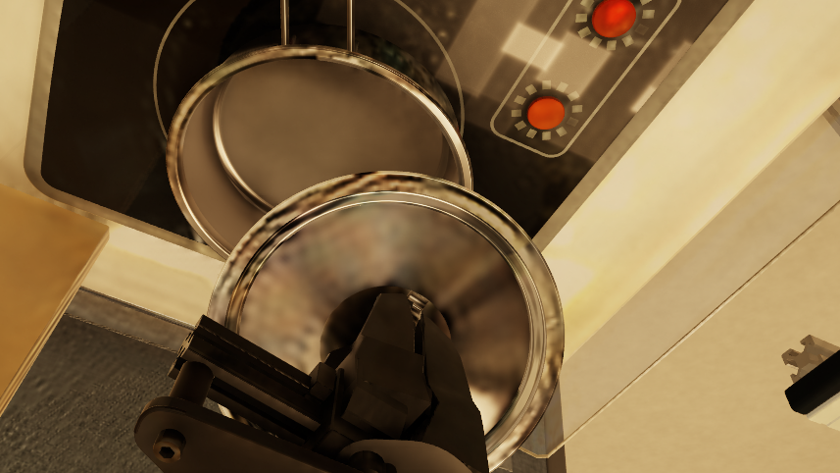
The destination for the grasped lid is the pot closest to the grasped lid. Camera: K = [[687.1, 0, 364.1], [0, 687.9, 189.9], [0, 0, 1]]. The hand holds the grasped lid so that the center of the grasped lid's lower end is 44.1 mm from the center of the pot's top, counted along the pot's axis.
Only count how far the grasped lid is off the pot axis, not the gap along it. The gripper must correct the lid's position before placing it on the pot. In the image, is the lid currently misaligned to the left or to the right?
To the right
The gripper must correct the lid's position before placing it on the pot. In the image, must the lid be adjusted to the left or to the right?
To the left
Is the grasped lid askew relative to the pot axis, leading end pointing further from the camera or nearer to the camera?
further
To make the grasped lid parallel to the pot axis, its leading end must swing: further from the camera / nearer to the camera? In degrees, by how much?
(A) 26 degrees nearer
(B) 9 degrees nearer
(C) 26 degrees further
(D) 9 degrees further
A
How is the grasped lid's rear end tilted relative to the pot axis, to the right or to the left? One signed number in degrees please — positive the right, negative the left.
3
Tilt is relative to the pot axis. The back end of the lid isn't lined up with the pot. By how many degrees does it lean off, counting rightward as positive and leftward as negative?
+3°
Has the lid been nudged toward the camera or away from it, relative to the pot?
Away from it
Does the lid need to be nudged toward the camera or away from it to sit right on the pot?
Toward it
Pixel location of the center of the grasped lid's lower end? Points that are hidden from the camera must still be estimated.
[384, 344]
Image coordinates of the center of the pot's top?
[316, 189]
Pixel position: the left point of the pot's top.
[163, 159]
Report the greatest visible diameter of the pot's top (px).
314
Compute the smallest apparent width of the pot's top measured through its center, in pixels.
245
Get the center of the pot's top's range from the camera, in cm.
22.0 cm
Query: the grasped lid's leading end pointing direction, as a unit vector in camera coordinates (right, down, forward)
[-0.02, -0.21, 0.98]
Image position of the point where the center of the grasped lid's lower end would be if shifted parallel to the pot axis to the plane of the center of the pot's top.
[397, 240]
